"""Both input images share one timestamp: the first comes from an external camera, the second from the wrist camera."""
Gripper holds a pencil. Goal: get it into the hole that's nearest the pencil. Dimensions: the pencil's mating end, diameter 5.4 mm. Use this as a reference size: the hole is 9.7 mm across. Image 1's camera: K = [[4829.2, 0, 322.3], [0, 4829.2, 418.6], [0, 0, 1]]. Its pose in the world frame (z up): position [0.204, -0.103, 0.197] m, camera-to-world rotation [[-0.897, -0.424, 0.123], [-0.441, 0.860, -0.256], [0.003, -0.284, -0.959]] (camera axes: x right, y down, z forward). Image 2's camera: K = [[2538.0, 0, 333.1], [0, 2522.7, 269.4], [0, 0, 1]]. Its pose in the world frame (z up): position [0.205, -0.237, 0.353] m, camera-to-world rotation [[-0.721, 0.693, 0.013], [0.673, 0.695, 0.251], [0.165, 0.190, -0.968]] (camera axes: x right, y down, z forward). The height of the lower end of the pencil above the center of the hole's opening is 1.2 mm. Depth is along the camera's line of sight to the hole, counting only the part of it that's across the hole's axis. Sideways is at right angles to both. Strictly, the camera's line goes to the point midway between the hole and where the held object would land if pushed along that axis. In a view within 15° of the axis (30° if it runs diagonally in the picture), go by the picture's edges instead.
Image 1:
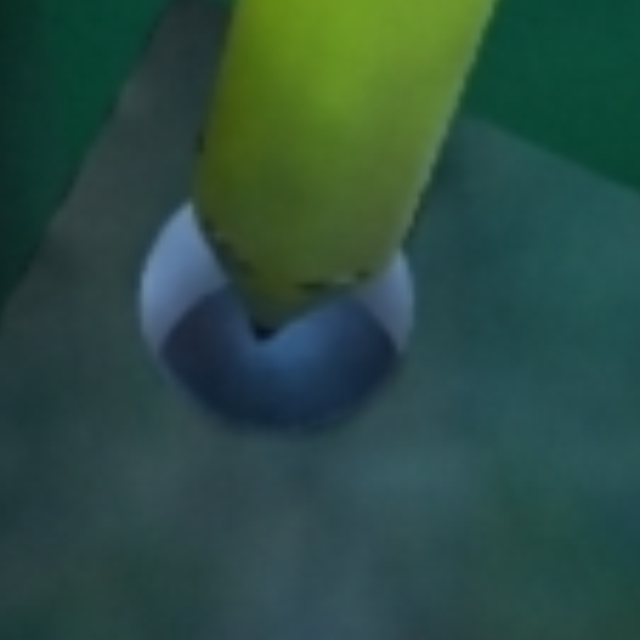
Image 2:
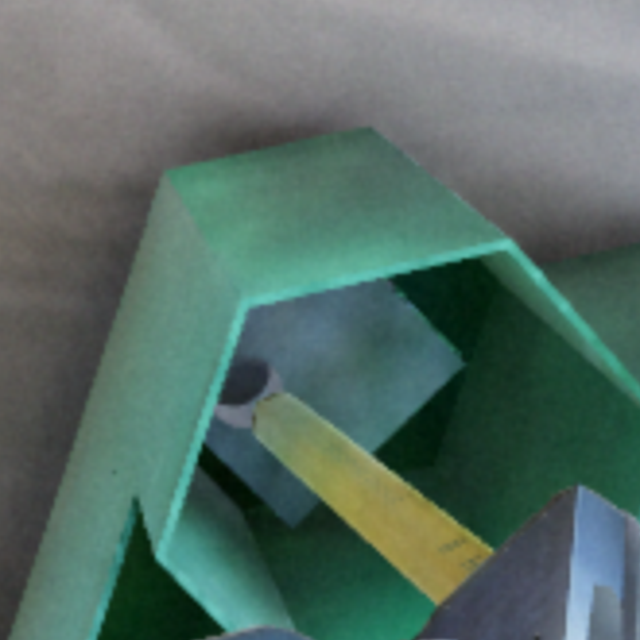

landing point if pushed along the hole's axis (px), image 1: (262, 343)
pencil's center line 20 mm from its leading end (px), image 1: (318, 150)
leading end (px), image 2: (256, 401)
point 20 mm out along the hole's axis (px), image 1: (272, 105)
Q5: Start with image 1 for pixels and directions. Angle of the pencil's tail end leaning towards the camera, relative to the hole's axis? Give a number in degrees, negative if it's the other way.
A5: 1
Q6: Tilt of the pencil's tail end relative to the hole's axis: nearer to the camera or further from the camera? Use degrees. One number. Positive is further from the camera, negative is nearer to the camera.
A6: -1
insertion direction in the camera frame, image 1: [0.00, 0.28, 0.96]
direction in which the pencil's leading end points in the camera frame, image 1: [-0.10, 0.27, 0.96]
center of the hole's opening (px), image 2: (245, 392)
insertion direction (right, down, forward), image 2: [-0.16, -0.19, 0.97]
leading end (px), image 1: (262, 333)
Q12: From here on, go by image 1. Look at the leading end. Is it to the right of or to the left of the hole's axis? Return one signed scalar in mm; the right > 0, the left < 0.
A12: -0.5
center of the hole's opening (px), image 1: (276, 301)
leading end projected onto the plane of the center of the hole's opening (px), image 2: (255, 399)
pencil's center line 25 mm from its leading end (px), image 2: (294, 433)
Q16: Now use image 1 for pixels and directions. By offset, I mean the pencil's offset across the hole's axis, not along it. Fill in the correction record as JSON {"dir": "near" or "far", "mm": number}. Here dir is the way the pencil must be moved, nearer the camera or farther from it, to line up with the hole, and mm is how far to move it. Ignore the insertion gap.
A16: {"dir": "far", "mm": 1.6}
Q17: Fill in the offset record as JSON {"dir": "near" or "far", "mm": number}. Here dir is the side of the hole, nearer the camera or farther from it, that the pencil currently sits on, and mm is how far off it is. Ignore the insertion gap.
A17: {"dir": "near", "mm": 1.6}
